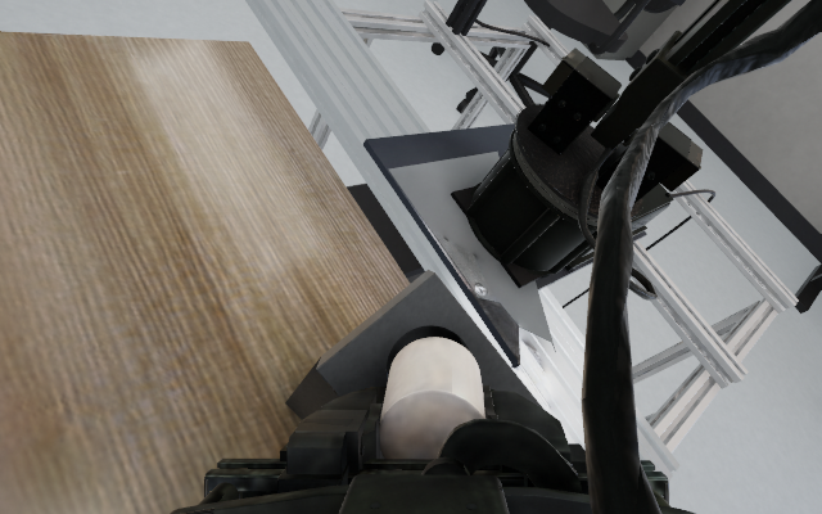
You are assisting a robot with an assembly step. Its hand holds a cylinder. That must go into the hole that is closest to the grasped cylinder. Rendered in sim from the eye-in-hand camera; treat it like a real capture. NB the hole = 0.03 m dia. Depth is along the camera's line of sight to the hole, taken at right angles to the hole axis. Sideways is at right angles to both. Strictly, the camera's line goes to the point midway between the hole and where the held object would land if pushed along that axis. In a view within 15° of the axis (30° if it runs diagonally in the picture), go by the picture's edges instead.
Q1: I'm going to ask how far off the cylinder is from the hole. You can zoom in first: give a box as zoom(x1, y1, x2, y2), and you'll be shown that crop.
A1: zoom(350, 290, 530, 470)
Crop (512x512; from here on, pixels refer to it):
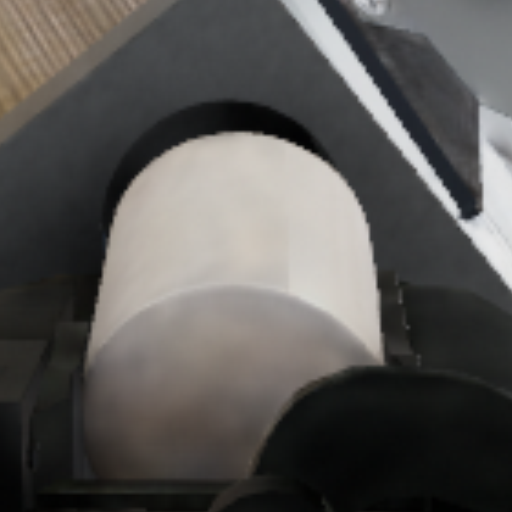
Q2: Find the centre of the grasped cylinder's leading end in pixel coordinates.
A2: (239, 248)
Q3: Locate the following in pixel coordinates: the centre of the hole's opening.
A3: (226, 224)
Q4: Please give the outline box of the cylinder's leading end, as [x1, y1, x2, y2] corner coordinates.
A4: [110, 130, 369, 361]
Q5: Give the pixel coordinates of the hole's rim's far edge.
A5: (277, 334)
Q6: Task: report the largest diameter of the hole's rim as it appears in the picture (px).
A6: 249
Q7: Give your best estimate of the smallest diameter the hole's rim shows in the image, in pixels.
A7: 243
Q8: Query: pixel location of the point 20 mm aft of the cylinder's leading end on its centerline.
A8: (237, 355)
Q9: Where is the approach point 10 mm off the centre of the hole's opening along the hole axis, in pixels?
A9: (236, 246)
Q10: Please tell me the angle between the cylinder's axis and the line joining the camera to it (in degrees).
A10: 30
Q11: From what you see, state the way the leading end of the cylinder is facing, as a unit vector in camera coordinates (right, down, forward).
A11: [0.06, -0.28, 0.96]
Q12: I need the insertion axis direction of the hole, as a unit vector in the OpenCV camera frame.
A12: [-0.08, -0.03, 1.00]
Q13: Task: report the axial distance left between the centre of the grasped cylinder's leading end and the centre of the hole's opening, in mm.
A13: 13.3
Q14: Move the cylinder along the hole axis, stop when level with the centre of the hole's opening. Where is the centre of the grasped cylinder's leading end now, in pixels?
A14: (225, 219)
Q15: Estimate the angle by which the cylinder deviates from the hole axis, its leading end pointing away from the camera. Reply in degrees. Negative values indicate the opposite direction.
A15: -11
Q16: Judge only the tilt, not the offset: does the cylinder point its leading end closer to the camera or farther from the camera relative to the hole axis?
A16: Closer
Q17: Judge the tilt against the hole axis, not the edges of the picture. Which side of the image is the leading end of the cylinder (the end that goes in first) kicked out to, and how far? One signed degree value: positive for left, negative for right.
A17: -13°
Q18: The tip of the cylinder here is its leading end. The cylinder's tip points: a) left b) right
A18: b
